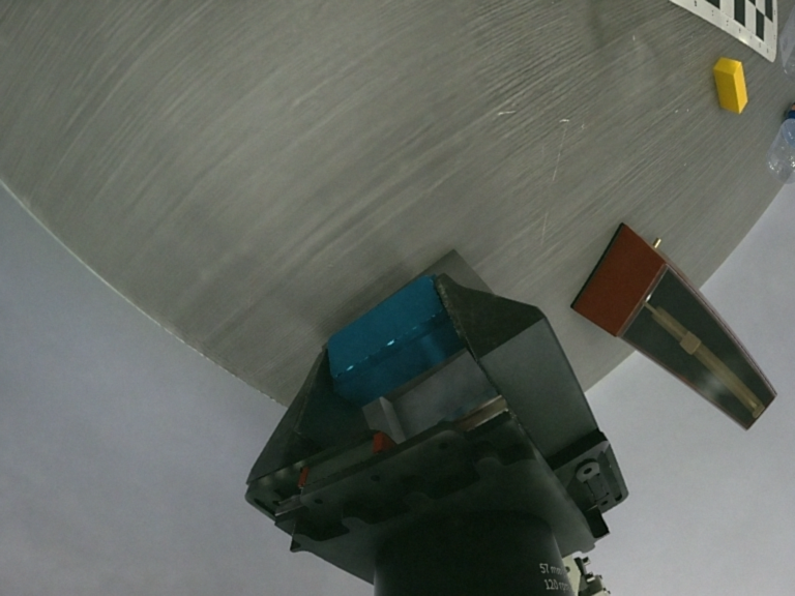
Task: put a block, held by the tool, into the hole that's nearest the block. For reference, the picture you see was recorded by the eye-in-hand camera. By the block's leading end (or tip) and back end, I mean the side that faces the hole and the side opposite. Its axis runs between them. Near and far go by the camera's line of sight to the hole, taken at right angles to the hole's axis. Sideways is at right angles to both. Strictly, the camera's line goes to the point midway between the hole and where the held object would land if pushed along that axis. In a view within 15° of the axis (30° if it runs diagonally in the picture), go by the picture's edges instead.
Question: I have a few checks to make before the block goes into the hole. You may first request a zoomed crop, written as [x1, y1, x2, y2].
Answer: [220, 220, 510, 510]
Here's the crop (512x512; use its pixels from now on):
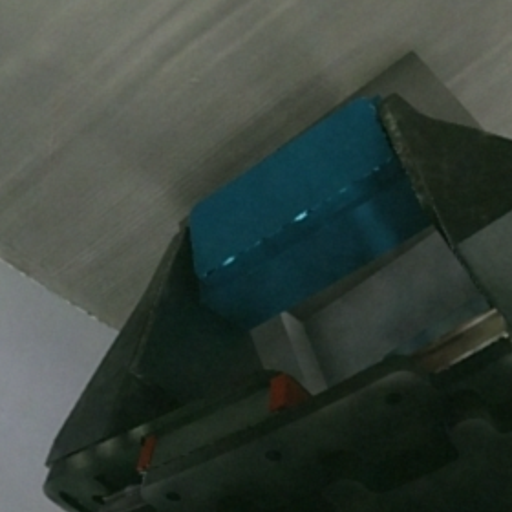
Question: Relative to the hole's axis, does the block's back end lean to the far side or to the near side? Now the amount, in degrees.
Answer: far side, 3°
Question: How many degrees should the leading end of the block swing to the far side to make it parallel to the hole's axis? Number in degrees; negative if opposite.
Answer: 3
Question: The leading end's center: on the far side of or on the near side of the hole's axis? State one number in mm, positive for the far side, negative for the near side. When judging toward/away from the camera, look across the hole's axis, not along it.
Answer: 13.2
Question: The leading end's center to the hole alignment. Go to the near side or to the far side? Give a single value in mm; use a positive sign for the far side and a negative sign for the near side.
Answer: -13.2
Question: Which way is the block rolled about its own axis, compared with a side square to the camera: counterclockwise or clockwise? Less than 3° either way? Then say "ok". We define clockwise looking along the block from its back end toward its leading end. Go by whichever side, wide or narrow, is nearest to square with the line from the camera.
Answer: clockwise
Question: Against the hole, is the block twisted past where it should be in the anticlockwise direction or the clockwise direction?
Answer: clockwise
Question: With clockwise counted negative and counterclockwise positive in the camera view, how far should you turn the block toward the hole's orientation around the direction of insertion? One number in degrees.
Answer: +6°
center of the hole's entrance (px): [389, 288]
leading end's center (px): [330, 234]
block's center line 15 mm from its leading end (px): [300, 205]
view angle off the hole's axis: 36°
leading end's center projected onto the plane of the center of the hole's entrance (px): [362, 263]
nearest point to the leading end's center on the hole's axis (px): [357, 258]
